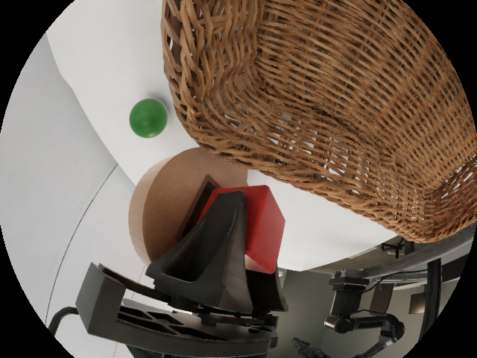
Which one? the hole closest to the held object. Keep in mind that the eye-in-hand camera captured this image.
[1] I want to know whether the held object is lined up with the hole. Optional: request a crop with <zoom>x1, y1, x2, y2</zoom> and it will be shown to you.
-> <zoom>150, 130, 320, 300</zoom>
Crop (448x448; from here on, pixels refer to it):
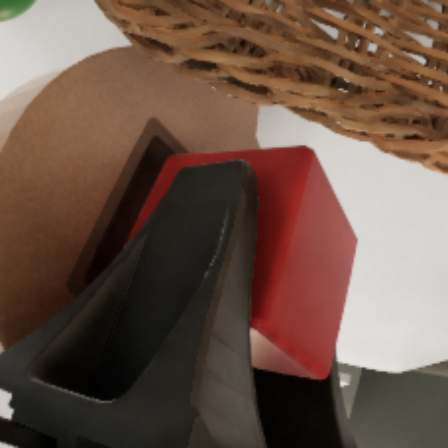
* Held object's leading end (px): [179, 259]
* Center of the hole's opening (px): [172, 243]
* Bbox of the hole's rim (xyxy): [81, 132, 237, 341]
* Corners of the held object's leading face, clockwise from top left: [167, 152], [235, 234], [192, 353], [98, 292]
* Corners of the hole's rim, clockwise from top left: [154, 132], [237, 214], [191, 341], [81, 281]
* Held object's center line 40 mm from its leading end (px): [292, 268]
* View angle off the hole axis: 46°
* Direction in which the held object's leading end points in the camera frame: [-0.84, 0.09, 0.53]
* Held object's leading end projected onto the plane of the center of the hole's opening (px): [171, 258]
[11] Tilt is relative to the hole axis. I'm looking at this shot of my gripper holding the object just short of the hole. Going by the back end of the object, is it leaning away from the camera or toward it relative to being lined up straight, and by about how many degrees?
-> Away from the camera, 4°
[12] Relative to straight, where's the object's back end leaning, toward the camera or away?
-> It's leaning away from the camera.
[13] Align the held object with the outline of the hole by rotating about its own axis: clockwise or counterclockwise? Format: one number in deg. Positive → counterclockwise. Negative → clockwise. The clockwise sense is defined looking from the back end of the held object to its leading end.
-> 4
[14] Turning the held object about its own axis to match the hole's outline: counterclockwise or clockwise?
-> Counterclockwise
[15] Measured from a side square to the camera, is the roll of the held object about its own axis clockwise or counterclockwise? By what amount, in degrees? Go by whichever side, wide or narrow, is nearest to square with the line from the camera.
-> Clockwise, 25°
